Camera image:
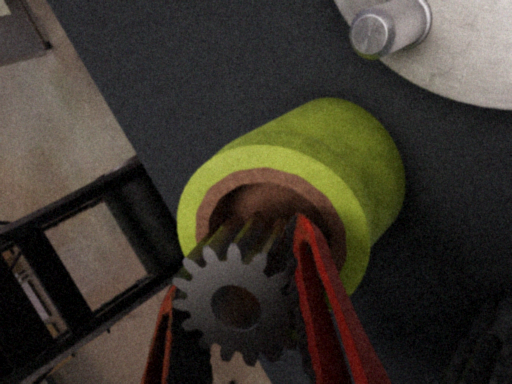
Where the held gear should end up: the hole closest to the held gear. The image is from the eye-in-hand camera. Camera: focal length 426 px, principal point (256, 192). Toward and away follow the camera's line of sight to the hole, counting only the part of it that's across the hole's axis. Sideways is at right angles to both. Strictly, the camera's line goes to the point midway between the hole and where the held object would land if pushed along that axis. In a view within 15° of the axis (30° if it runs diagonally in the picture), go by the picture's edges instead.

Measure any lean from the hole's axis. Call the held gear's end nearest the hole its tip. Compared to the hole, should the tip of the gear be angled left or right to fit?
Left.

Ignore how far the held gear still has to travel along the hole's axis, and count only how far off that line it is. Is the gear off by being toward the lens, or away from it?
Away from the lens, 9.6 mm.

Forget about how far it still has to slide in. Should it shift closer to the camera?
Yes

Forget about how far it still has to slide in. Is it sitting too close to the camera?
No

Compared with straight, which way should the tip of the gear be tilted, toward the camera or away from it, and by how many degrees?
Toward the camera, 2°
